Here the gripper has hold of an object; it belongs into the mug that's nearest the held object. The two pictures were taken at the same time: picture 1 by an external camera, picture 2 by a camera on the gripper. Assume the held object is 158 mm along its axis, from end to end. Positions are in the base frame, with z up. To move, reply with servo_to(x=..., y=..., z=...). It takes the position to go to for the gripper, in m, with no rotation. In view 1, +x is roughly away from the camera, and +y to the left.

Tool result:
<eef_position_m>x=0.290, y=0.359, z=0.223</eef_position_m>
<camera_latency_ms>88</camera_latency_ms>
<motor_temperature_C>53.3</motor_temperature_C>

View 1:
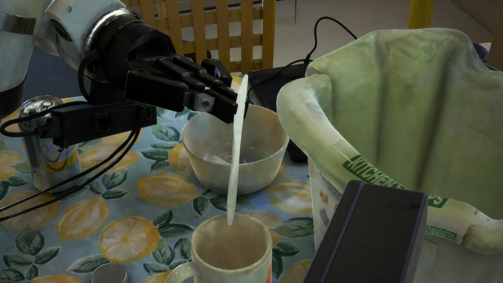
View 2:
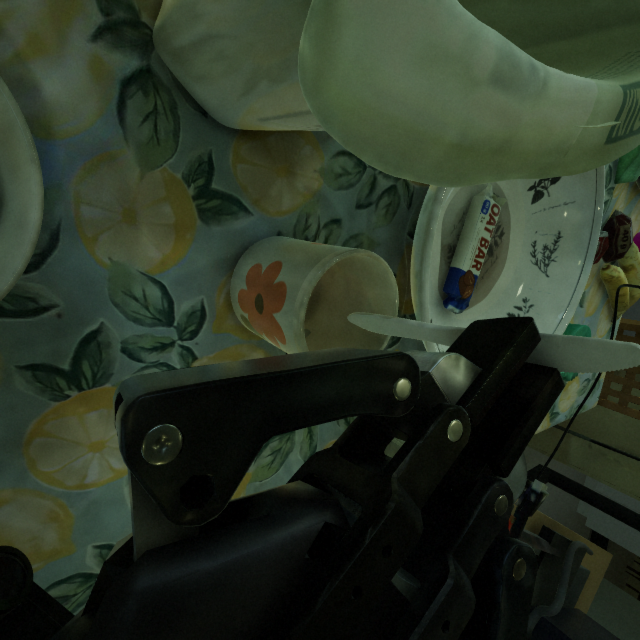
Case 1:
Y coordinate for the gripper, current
0.359 m
